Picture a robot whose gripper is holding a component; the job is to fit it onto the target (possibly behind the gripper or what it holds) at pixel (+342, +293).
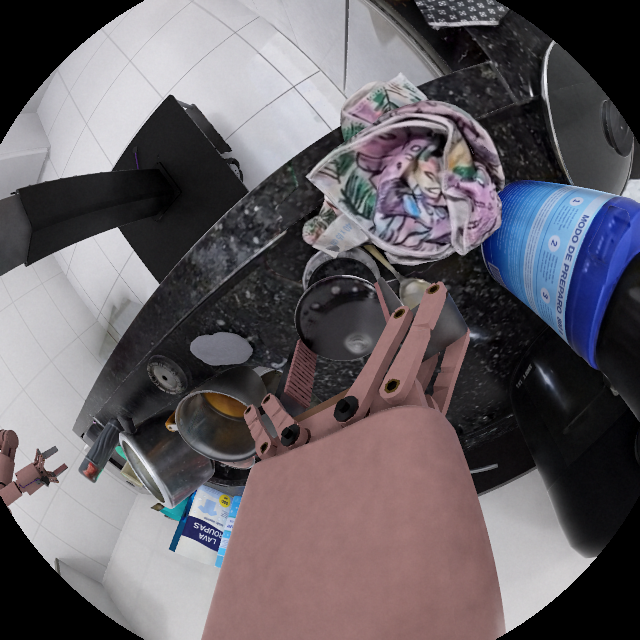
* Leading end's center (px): (342, 320)
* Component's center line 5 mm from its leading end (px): (342, 323)
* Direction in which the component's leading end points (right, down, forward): [0.06, -0.49, 0.87]
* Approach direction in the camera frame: [0.08, -0.50, 0.86]
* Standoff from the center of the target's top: 63.0 mm
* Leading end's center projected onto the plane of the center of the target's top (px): (342, 287)
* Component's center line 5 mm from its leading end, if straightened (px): (342, 323)

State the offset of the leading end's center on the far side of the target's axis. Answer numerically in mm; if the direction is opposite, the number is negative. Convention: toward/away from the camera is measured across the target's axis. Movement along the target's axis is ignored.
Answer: -6.3

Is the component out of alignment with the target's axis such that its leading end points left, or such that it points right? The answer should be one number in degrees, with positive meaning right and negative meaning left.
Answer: -1

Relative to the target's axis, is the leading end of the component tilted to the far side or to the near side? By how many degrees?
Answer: 1 degree to the far side

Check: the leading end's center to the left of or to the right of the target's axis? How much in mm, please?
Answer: 0.1 mm left
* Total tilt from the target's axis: 1 degree
